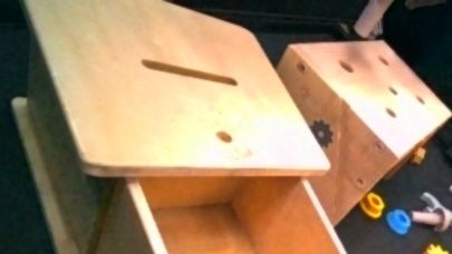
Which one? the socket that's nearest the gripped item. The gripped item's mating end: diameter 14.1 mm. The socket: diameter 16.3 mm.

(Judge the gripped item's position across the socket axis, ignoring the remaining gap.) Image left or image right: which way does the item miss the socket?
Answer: Image left
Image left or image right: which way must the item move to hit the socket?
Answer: Image right
